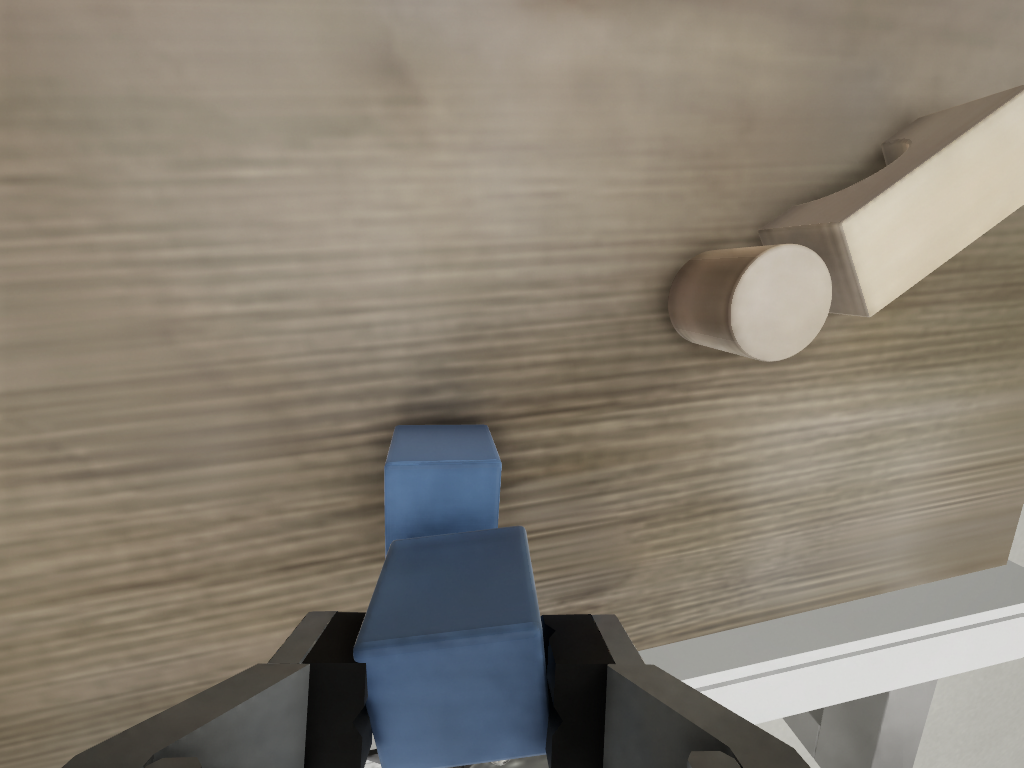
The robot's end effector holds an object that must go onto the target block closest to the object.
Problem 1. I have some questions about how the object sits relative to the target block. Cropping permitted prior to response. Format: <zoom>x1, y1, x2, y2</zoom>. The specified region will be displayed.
<zoom>280, 390, 640, 750</zoom>
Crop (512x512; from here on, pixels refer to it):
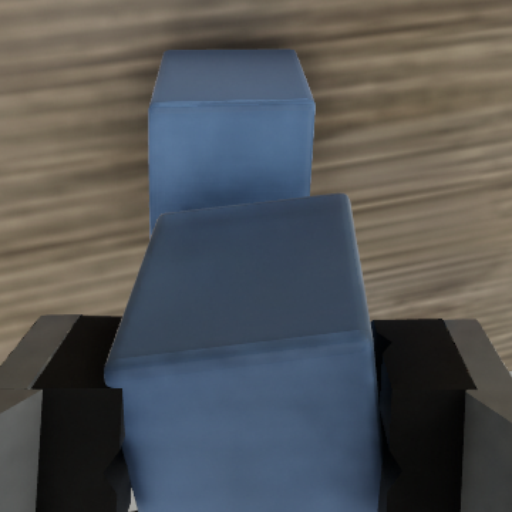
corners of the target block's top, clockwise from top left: [145, 106], [316, 101], [308, 247], [149, 259]

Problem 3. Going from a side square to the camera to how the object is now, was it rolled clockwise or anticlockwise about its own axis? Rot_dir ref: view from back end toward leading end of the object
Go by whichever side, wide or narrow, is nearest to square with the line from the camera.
anticlockwise
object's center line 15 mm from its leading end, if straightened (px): [272, 355]

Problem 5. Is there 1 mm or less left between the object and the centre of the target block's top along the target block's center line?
no

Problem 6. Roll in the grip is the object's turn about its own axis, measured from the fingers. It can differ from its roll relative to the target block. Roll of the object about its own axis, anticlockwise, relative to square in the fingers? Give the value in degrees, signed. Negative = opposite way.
+9

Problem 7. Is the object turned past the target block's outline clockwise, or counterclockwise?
counterclockwise

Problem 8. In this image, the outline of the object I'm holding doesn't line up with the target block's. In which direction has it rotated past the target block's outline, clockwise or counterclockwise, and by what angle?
Counterclockwise, 9°.
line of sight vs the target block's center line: 33°

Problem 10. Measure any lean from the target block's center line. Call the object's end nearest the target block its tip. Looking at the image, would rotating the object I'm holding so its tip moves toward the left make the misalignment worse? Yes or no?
No

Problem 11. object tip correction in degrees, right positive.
-7

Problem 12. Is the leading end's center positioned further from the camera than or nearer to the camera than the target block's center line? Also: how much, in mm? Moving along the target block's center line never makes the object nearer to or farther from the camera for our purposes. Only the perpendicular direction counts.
8.7 mm further

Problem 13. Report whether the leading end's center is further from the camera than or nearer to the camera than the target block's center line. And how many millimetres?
8.7 mm further
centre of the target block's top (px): [232, 181]
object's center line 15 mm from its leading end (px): [258, 357]
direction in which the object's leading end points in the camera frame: [-0.05, -0.27, 0.96]
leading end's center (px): [264, 274]
